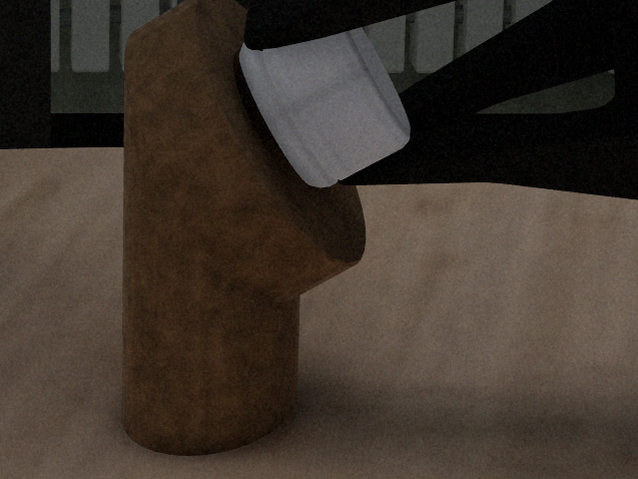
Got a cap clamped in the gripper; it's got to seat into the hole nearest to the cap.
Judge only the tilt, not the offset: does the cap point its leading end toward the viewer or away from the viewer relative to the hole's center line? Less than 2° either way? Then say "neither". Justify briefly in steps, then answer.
If it were straight, the cap would be seen about 73° from end-on
It's seen about 82° from end-on
Its rear end leans 82 - 73 = 9° away from the viewer, so its leading end points toward the viewer
Final answer: Toward

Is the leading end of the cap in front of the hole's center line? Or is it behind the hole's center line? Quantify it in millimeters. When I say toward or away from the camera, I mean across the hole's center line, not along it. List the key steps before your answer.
Leading end at (275, 119), hole at (282, 125)
Gap along the axis ≈ 2.3 mm
Pushed straight in, it lands at (265, 124)
Its miss has a component of 14.4 px toward the viewer
Scale that way ≈ 1.49 px/mm
Offset = 14.4 / 1.49 = 9.7 mm
Final answer: In front, 9.7 mm
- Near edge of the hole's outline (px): (260, 138)
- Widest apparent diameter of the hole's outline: 178 px
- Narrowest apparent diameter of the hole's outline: 51 px
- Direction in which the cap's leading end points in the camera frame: [-0.87, 0.46, 0.15]
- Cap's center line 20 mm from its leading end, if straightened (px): (363, 69)
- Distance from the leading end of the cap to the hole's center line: 9.8 mm
